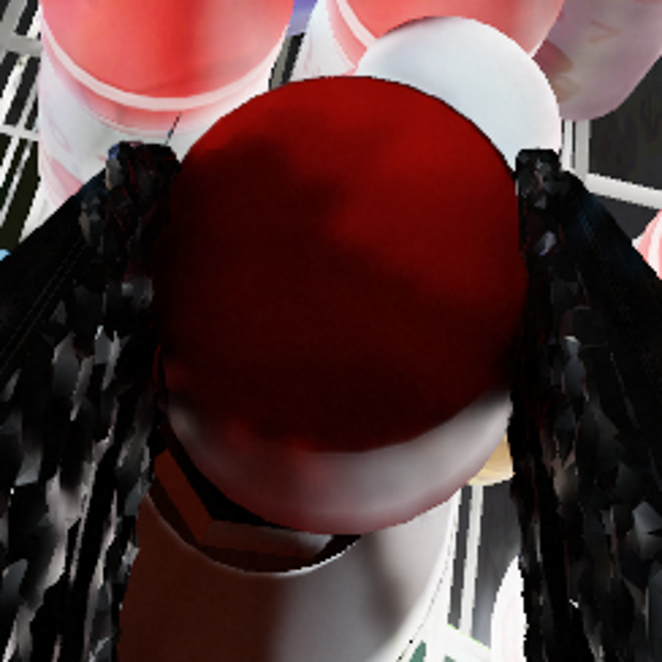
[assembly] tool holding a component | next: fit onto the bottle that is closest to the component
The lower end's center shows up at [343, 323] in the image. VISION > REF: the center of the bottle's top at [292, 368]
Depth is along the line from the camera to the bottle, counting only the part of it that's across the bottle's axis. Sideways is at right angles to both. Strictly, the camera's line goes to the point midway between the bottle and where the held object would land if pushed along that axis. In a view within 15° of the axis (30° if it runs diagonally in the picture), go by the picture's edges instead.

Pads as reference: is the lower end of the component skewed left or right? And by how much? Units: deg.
0°
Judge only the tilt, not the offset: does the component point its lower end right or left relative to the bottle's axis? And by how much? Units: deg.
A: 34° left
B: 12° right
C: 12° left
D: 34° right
B
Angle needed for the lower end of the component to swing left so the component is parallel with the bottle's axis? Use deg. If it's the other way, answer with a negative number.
12
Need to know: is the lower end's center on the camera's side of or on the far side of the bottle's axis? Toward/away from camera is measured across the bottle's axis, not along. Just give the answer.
Far side
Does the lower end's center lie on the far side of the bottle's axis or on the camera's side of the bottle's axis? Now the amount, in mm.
4 mm to the far side
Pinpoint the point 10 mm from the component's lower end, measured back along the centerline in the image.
[343, 272]
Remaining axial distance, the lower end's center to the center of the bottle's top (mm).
5 mm
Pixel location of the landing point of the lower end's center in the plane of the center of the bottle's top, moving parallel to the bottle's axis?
[332, 342]
